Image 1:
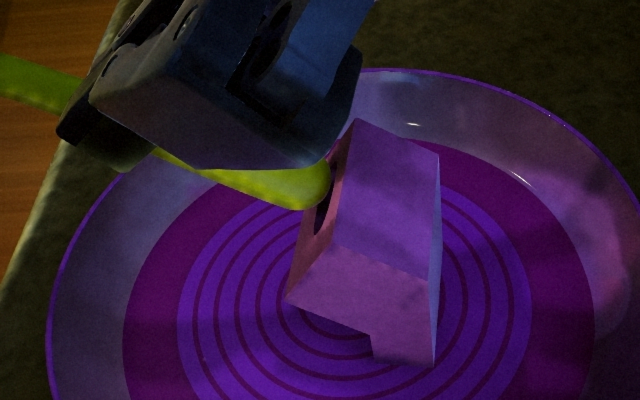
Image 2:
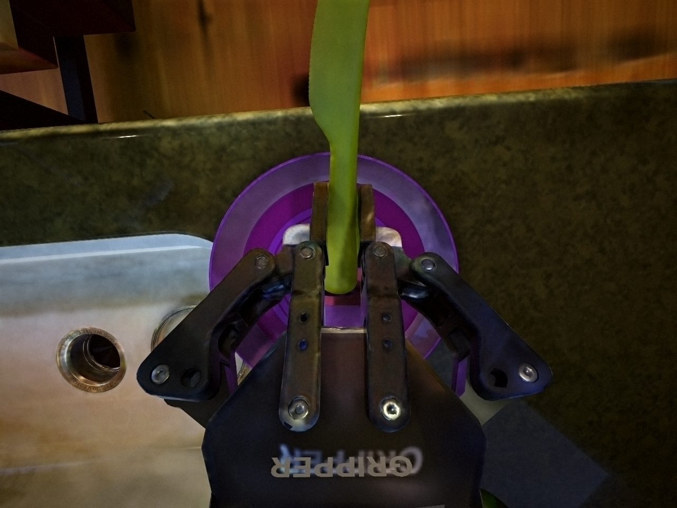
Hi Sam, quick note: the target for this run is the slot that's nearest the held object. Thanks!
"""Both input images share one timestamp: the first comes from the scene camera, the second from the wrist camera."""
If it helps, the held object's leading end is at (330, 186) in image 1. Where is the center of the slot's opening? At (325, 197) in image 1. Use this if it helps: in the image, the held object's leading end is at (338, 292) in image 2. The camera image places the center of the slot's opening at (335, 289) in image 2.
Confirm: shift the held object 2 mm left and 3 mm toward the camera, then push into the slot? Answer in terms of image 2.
Not yet. That move goes the wrong way. Tilt the held object's rear end 7° toward the camera, pivoting on its leading end. Shift the held object 2 mm left and 3 mm away from the camera. Then slide it straight in.
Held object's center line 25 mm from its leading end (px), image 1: (245, 157)
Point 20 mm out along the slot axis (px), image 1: (260, 169)
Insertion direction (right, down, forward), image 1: [0.90, 0.38, 0.22]
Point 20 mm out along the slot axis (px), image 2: (335, 267)
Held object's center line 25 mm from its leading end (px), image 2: (339, 260)
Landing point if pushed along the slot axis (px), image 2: (338, 293)
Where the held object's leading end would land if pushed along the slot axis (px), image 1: (330, 186)
